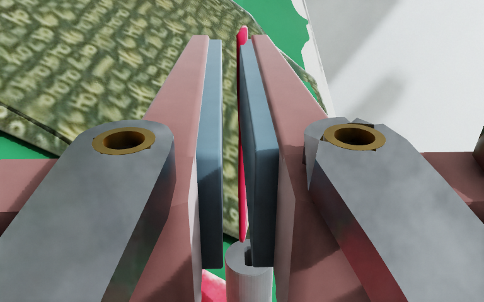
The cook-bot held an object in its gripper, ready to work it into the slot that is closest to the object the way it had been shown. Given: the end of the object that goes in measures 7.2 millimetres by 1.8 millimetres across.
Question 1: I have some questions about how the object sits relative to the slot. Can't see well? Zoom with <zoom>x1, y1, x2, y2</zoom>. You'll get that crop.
<zoom>170, 150, 310, 290</zoom>
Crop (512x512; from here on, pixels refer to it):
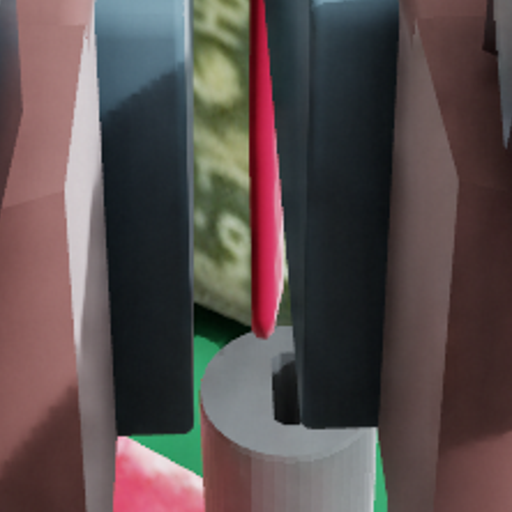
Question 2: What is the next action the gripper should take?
Tilt the object's back end 6 degrees to the near side, pivoting on its leading end. Twist it 12 degrees counterclockwise, as seen from its back end. Move the object 1.7 mm right and 4.6 mm to the near side. Then guide it straight in.
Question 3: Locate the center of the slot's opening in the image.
(288,387)
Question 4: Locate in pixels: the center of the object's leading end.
(267,318)
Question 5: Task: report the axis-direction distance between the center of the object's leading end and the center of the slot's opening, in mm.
3.3
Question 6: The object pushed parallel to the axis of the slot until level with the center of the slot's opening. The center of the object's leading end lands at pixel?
(267,347)
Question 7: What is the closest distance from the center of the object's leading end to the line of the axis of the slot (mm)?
4.9
